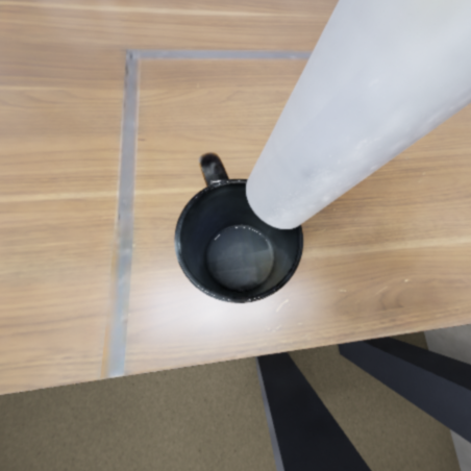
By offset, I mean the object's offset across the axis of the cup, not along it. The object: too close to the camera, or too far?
Too far
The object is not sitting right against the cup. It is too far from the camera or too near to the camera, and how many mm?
Too far from the camera, by 27.4 mm.
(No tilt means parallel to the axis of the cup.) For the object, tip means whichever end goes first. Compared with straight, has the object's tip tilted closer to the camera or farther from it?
Closer to the camera.
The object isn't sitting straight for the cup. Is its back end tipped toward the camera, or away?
Away
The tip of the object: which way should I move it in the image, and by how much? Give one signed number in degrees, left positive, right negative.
-15°
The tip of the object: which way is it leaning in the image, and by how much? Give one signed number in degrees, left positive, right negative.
15°
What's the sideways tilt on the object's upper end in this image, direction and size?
Right, 15°
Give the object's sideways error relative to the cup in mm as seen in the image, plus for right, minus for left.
+17.8 mm
